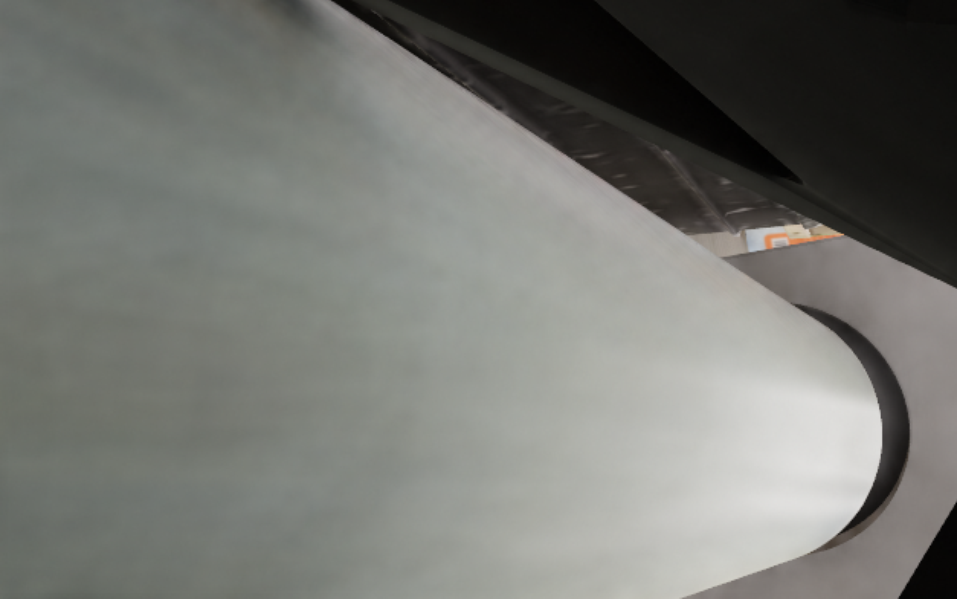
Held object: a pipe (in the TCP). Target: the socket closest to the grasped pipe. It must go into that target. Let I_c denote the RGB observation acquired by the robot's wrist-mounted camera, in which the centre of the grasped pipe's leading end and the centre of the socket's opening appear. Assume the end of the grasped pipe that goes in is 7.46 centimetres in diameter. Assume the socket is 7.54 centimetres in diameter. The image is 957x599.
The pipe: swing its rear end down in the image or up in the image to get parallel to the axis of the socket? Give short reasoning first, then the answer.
Leading end at [748, 429]
50 mm back along its center line: [691, 420]
If it were straight, that would be at [716, 457]
The difference has a component of 34.6 px up in the image
At about 4.21 px/mm, that's 34.6 / 4.21 = 8.2 mm
Its rear end leans asin(8.2 / 50) = 9° that way, so its leading end points down in the image
So: Down
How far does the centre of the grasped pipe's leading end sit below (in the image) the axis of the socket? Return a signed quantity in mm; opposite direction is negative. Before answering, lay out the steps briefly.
Leading end at [748, 429], socket at [776, 427]
Gap along the axis ≈ 11.5 mm
Pushed straight in, it lands at [754, 423]
Its miss has a component of 2.9 px up in the image
Scale that way ≈ 3.39 px/mm
Offset = 2.9 / 3.39 = 0.9 mm
So: -0.9
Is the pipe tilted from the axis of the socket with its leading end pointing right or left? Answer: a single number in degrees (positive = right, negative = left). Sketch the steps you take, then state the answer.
Leading end at [748, 429]
50 mm back along its center line: [691, 420]
If it were straight, that would be at [716, 457]
The difference has a component of 25.3 px left
At about 4.11 px/mm, that's 25.3 / 4.11 = 6.2 mm
Its rear end leans asin(6.2 / 50) = 7° that way, so its leading end points right
So: 7
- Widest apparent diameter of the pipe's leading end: 262 px
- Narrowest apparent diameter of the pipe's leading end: 252 px
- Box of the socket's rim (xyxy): [653, 302, 909, 555]
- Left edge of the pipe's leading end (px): [628, 424]
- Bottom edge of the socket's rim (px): [777, 557]
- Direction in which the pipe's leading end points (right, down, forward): [0.42, 0.22, 0.88]
